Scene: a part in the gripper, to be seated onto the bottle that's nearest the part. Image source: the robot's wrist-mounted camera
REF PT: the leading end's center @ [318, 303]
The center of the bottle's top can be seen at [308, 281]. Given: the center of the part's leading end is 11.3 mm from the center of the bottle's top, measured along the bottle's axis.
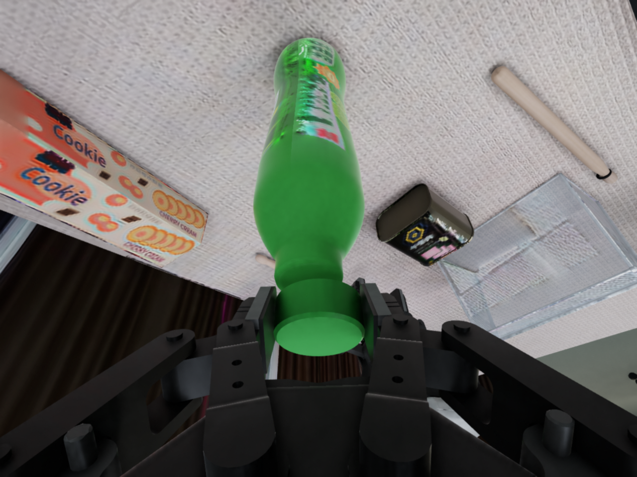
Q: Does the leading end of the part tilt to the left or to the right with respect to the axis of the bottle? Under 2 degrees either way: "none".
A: none
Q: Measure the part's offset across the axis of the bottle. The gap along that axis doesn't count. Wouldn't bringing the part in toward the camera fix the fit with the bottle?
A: Yes
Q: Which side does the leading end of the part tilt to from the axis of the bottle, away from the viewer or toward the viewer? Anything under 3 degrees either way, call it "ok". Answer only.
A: ok
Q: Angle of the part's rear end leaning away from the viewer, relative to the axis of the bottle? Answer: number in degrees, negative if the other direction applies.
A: -1
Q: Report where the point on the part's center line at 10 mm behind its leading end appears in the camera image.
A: [318, 322]
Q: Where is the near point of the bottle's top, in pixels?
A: [308, 260]
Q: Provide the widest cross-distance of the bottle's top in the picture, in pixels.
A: 68
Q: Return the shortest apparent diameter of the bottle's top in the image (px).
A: 38
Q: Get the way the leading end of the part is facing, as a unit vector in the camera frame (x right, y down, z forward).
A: [-0.02, -0.74, 0.68]
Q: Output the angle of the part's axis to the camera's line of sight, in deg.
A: 58
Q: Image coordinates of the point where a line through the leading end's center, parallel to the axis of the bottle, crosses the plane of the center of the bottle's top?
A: [318, 283]
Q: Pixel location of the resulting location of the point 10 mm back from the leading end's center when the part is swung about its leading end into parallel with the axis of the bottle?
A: [318, 323]
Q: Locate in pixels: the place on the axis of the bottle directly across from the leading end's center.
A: [308, 301]
